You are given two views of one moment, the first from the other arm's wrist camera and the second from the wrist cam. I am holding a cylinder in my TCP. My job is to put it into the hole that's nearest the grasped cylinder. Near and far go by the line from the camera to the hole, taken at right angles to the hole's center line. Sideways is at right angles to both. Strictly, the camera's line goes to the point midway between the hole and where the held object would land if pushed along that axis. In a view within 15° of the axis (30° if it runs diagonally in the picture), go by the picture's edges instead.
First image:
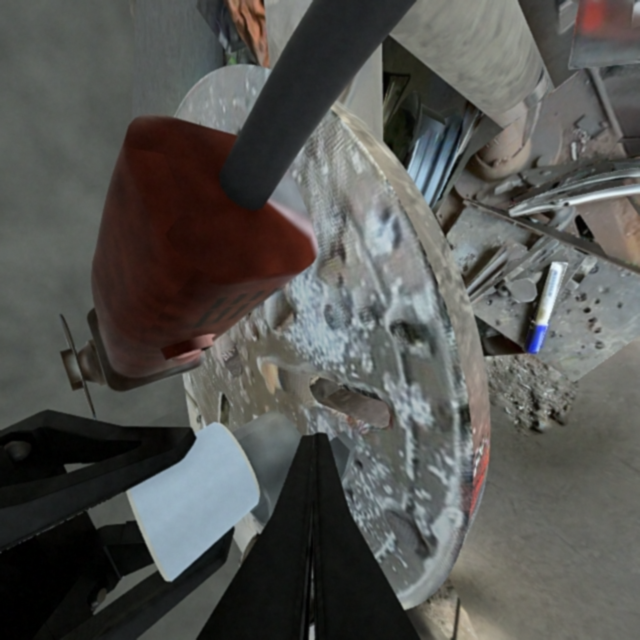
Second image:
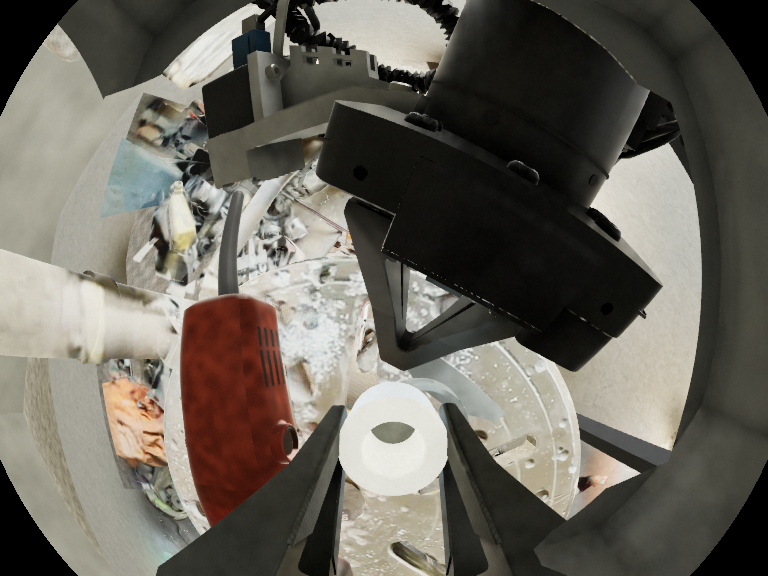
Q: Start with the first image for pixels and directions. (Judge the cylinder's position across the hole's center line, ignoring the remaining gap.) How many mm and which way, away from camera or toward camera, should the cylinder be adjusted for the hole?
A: 9.8 mm away from the camera.
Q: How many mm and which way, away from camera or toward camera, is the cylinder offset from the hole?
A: 9.8 mm toward the camera.
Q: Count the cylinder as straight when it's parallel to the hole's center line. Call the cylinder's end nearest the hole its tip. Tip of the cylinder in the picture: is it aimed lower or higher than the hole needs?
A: higher
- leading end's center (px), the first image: (237, 459)
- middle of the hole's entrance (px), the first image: (245, 480)
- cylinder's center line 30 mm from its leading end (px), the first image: (152, 521)
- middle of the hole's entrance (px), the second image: (422, 430)
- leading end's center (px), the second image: (392, 421)
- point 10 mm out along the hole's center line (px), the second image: (423, 438)
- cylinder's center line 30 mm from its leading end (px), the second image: (393, 448)
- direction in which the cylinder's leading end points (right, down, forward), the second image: [0.02, 0.17, 0.99]
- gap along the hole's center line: 1.6 mm
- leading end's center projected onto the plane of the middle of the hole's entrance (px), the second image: (393, 420)
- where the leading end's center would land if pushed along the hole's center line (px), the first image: (240, 457)
